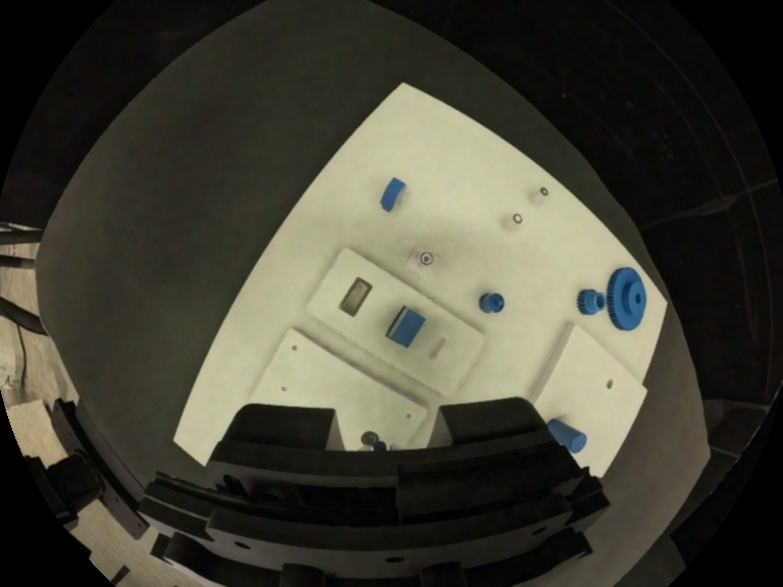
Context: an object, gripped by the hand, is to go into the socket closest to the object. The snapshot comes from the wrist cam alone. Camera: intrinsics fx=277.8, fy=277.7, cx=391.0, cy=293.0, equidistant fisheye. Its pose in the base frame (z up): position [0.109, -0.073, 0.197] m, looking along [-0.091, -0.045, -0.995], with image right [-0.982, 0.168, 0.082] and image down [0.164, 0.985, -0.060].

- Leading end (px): (379, 446)
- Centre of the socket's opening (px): (370, 439)
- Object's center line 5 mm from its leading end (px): (380, 449)
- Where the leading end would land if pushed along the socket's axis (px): (378, 434)
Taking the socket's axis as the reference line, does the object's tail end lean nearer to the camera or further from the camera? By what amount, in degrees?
Can't tell exactly from this view: probably between 17° nearer and 16° further. A closer look or another angle would help.
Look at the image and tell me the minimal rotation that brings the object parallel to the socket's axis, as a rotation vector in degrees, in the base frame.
[-2, -1, 0]
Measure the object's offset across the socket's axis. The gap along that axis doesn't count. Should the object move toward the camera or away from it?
away
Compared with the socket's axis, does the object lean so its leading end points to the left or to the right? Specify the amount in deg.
Hard to tell from this view: somewhere between 18° left and 11° right. A closer look or another angle would help.
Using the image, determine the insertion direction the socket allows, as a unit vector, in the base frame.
[0.00, 0.00, -1.00]
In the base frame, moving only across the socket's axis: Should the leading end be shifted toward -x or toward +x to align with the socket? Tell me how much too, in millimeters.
+x, 6.6 mm
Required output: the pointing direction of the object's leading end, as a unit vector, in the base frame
[-0.01, 0.03, -1.00]
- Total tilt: 2°
